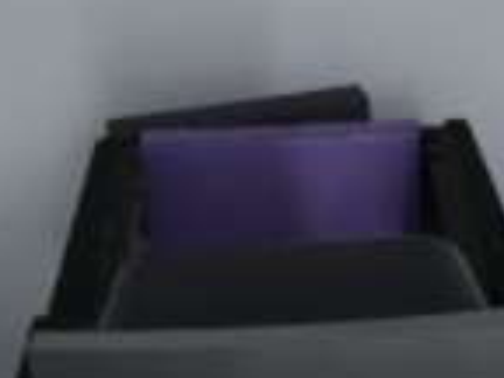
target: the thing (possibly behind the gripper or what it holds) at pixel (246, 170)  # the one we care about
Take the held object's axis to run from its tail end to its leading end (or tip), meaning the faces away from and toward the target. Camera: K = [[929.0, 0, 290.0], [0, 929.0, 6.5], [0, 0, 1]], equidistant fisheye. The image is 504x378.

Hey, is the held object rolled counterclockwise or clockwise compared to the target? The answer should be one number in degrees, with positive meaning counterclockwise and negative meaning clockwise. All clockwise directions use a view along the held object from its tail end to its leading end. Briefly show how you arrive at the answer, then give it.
Across its leading end, its midline runs from (148, 188) to (421, 175)
Matched to the target, that would run from (148, 194) to (420, 169)
So it's rolled about 3° clockwise
Final answer: -3
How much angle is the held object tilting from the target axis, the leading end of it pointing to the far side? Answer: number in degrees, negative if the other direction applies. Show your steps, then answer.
Leading end at (284, 183)
10 mm back along its center line: (286, 208)
If it were straight, that would be at (298, 213)
The difference has a component of 8.5 px to the near side
At about 5.81 px/mm, that's 8.5 / 5.81 = 1.5 mm
Its tail end leans asin(1.5 / 10) = 9° that way, so its leading end points to the far side
Final answer: 9
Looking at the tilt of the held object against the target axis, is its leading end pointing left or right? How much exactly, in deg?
8° right
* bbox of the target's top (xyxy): [104, 94, 376, 242]
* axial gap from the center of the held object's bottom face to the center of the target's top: 7.0 mm
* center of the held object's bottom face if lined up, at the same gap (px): (253, 190)
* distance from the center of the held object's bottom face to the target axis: 5.0 mm
